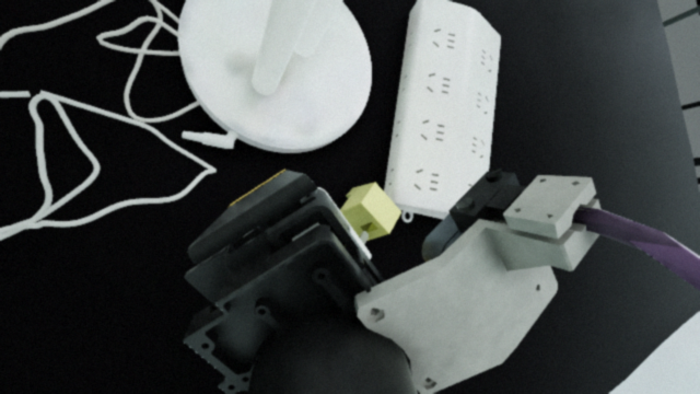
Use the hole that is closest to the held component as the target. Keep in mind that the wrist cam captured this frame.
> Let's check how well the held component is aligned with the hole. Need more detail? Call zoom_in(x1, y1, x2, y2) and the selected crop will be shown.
zoom_in(300, 170, 410, 280)
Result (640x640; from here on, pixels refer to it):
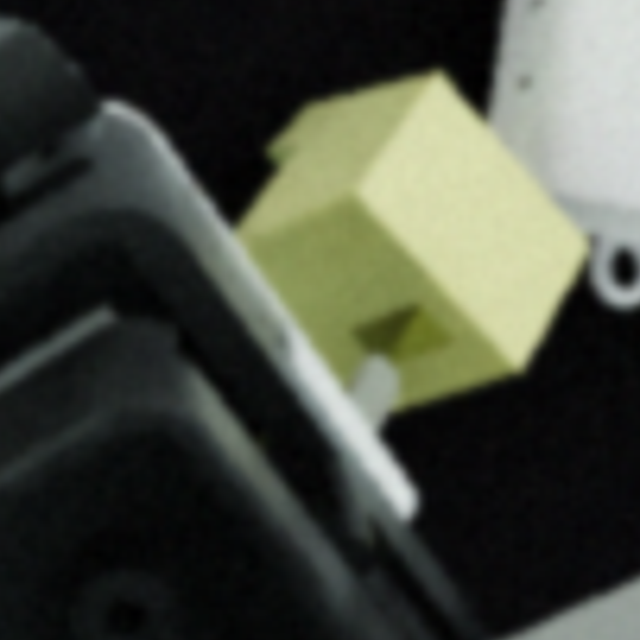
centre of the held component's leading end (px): [348, 372]
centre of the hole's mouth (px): [400, 336]
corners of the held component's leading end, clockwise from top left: [294, 362], [378, 347], [403, 383], [319, 396]
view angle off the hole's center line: 54 deg
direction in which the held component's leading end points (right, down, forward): [0.41, -0.61, 0.68]
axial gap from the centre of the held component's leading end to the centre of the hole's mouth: 9 mm
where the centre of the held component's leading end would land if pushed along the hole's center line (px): [379, 323]
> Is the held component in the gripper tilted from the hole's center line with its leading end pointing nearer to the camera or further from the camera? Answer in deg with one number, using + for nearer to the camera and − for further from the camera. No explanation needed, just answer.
-4
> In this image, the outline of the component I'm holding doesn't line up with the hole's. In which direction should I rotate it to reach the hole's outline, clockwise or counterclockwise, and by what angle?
Counterclockwise, 12°.
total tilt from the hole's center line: 4 deg
